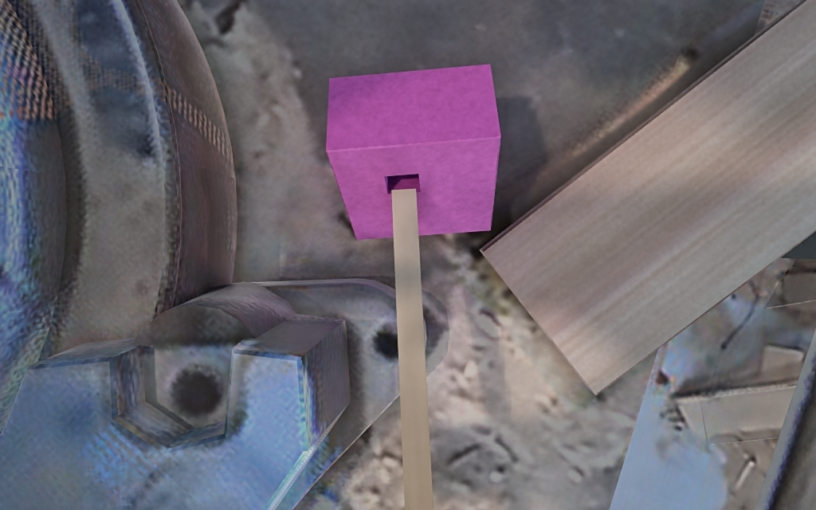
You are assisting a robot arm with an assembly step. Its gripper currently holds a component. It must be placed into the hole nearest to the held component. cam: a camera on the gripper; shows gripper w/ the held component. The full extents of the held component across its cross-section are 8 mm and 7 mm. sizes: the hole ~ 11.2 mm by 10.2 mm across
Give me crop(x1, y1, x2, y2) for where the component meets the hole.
crop(330, 160, 470, 300)
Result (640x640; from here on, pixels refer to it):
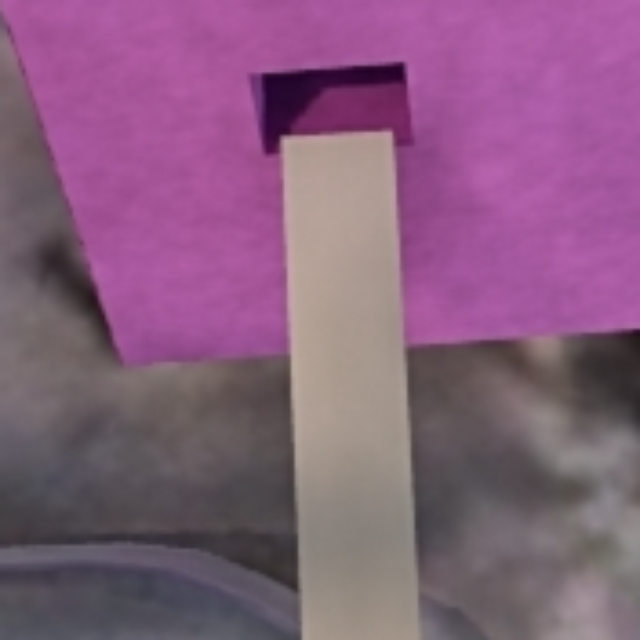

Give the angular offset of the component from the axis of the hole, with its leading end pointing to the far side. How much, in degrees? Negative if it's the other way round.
-12

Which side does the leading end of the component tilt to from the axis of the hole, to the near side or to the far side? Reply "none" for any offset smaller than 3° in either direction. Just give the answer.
near side

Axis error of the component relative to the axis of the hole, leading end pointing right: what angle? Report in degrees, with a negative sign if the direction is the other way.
-1

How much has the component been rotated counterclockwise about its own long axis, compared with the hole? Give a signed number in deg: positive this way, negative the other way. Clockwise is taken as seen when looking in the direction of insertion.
-2

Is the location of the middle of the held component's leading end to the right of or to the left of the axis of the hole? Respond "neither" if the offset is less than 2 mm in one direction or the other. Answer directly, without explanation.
neither

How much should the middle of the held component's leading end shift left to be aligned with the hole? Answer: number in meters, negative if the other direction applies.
+0.0004

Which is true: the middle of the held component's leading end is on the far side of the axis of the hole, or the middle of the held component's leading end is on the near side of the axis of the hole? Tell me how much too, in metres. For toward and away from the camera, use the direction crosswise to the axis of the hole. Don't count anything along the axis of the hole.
far side, 0.0018 m

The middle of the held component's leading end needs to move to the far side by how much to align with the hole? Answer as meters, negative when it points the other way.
-0.0018

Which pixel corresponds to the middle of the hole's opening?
x=332, y=110

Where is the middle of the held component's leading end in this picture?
x=339, y=152

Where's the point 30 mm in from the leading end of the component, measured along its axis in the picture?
x=358, y=555

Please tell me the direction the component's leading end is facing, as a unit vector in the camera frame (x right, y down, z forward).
[-0.05, -0.96, 0.27]

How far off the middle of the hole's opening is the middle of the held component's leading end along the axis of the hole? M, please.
0.0024 m

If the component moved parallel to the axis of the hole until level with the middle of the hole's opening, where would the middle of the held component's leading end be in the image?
x=338, y=124

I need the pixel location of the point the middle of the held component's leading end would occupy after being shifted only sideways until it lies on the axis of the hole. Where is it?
x=333, y=138

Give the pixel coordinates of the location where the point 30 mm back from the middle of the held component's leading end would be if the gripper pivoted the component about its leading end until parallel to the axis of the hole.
x=353, y=524
